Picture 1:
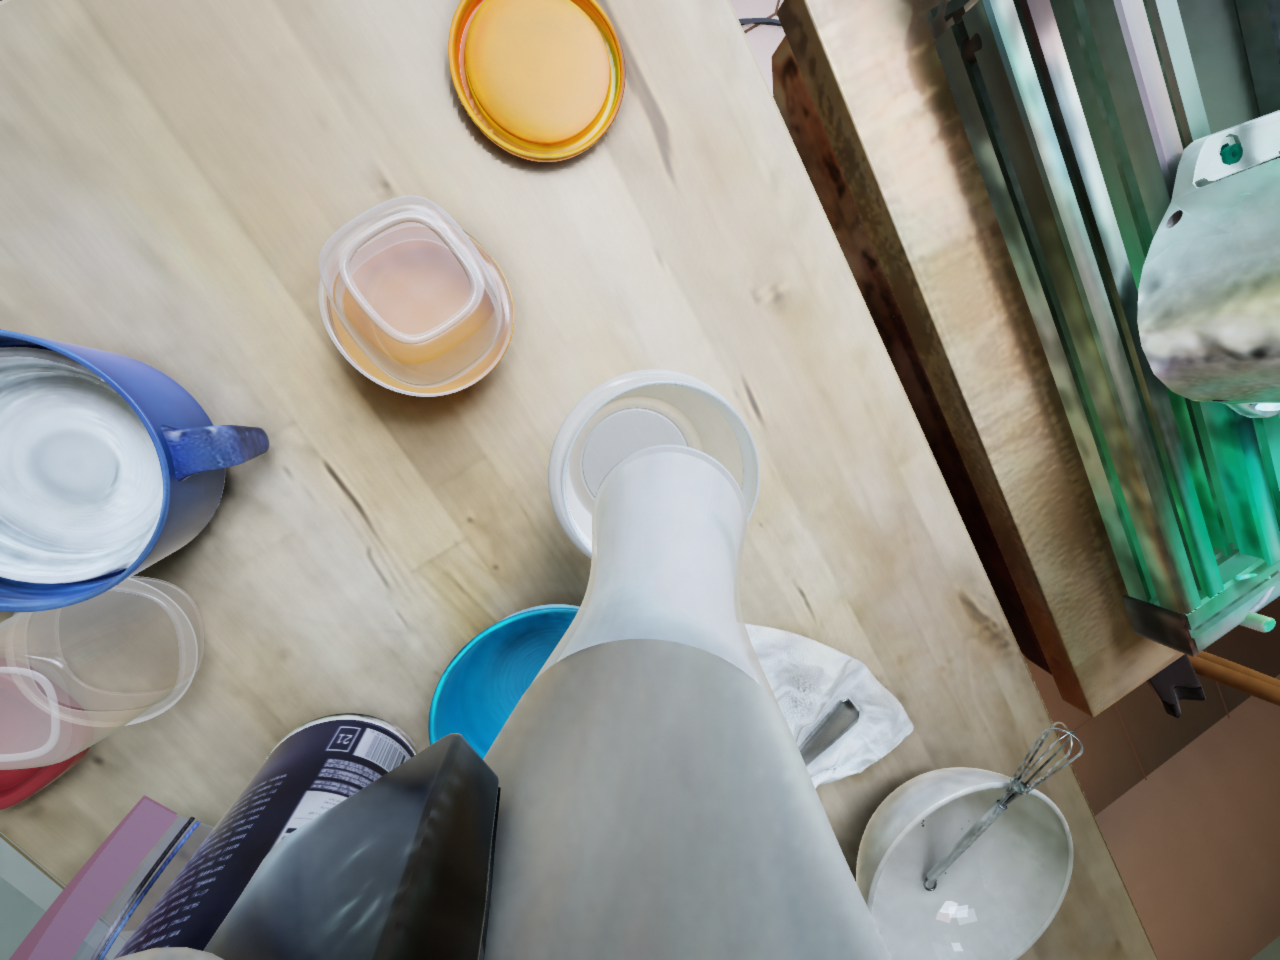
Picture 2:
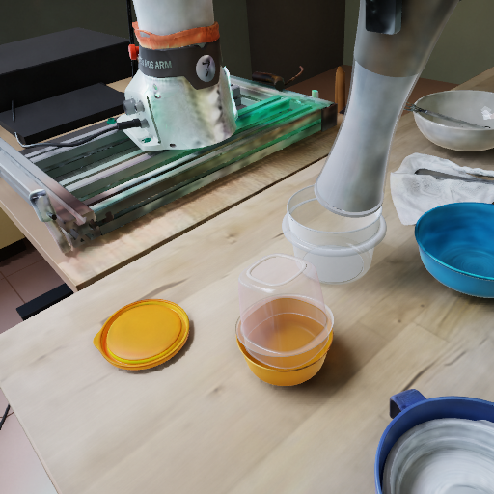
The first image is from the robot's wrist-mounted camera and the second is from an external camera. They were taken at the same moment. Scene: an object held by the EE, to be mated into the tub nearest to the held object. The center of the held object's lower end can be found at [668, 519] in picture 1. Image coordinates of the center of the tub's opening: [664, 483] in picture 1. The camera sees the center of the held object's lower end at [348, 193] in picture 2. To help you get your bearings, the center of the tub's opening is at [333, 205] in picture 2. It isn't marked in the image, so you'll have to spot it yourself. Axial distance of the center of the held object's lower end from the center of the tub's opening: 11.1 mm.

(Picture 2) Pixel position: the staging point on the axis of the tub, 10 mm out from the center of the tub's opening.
[334, 196]

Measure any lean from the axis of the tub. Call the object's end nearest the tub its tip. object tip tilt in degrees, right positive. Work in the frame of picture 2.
-10

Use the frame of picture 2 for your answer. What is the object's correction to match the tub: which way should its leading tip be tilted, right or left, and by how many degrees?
Right, 10 degrees

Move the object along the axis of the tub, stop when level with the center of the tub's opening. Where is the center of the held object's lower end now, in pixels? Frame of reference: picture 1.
[662, 513]

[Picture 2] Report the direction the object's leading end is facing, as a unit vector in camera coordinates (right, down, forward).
[-0.05, 0.63, 0.77]

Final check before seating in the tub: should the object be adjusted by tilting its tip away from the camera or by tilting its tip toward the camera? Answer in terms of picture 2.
It should be adjusted by tilting its tip 12° toward the camera.

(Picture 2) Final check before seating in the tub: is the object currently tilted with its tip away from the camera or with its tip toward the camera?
It is tilted with its tip 12° away from the camera.

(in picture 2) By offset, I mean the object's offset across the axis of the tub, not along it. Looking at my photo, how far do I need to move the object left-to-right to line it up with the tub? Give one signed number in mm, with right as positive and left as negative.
-12.5 mm

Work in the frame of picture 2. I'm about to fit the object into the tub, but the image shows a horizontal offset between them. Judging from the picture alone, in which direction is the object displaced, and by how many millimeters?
Right, 12.5 mm.

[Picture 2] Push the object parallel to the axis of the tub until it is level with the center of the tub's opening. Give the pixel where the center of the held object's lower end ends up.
[347, 203]

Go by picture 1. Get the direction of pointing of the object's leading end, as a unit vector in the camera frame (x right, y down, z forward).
[0.08, -0.25, 0.96]

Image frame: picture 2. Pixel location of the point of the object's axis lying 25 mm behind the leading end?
[354, 171]

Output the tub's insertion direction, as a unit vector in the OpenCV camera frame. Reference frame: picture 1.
[-0.18, -0.16, 0.97]

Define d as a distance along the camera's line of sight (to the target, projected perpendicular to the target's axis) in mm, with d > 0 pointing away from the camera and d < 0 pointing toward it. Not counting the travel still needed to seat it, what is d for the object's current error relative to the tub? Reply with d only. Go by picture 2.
4.0

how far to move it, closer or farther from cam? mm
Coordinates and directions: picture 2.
closer, 4.0 mm

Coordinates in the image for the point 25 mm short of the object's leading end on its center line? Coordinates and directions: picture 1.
[666, 542]

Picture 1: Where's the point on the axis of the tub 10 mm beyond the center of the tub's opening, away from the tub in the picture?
[670, 487]

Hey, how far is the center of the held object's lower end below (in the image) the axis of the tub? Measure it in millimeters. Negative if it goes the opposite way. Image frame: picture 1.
+13.1
